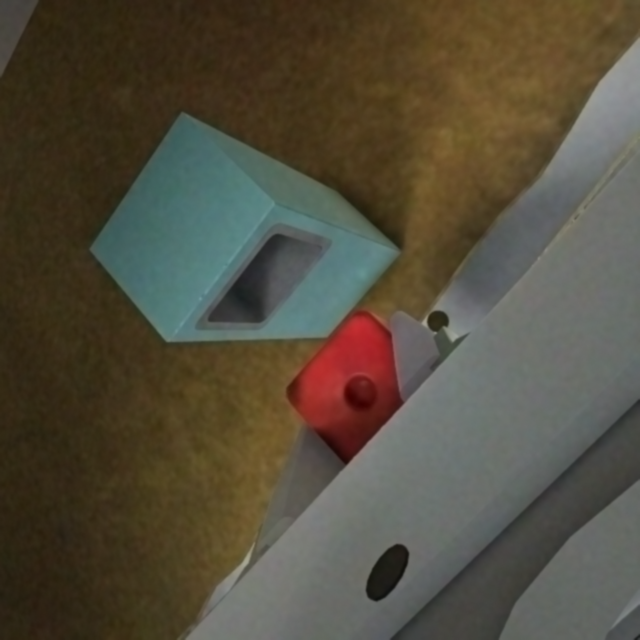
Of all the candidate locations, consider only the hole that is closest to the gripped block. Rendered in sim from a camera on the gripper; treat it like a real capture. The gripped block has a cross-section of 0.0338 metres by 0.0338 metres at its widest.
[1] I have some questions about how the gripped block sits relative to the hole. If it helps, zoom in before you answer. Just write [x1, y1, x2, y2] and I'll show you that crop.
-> [130, 140, 460, 470]
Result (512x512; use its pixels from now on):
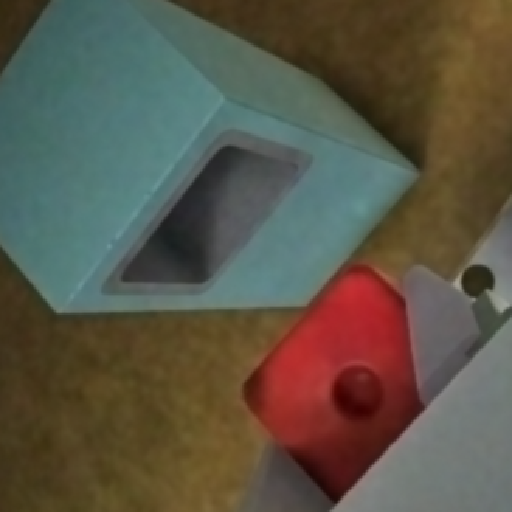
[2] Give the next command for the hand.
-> Turn the gripped block 9 degrees counterclockwise, as seen from its rear end. Then guide it straight in.
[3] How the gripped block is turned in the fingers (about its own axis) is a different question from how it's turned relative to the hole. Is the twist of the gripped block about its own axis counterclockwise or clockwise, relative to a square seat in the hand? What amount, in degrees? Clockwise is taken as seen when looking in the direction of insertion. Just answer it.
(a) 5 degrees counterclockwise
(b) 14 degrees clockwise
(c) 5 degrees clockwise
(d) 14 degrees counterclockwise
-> c
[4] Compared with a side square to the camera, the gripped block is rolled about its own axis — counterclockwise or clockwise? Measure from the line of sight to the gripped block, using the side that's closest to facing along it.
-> counterclockwise
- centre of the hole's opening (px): [213, 221]
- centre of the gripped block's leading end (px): [319, 330]
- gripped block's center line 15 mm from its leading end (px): [373, 385]
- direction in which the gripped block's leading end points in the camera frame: [-0.67, -0.67, 0.32]
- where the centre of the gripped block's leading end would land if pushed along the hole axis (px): [213, 220]
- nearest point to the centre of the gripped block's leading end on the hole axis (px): [318, 331]
